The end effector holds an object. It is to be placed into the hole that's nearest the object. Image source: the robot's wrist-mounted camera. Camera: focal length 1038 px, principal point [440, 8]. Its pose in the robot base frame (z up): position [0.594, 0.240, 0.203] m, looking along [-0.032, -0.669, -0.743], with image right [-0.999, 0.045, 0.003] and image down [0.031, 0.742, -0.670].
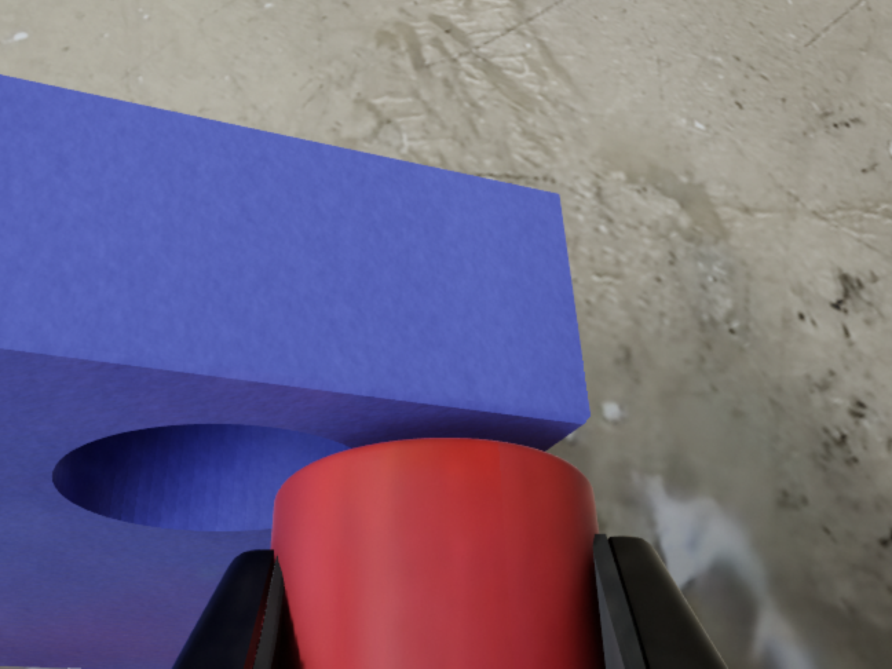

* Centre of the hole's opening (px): [219, 483]
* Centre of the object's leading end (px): [434, 496]
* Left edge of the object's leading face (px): [274, 496]
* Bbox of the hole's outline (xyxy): [52, 424, 379, 531]
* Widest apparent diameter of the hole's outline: 327 px
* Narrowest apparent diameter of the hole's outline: 107 px
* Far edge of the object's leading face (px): [422, 547]
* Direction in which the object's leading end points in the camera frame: [-0.03, -0.72, 0.69]
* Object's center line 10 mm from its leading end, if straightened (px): [439, 618]
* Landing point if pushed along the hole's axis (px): [432, 453]
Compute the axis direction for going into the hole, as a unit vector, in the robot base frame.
[0.00, -1.00, 0.00]
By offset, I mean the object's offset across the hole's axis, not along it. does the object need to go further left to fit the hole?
yes
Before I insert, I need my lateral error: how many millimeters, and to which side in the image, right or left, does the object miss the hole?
21 mm, right
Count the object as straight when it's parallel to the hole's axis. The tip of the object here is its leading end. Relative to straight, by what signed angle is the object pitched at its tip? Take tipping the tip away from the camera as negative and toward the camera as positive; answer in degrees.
-2°
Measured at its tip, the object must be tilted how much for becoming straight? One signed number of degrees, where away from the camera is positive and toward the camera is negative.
-2°
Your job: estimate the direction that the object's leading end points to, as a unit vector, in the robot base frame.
[-0.02, -1.00, -0.03]
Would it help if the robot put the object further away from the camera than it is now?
Yes
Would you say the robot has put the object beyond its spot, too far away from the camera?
No
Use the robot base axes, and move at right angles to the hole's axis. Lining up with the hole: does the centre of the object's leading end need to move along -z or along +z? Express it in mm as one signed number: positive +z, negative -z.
-6
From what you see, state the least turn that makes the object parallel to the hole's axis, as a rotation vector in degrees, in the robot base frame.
[-2, 0, 1]
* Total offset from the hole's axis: 22 mm
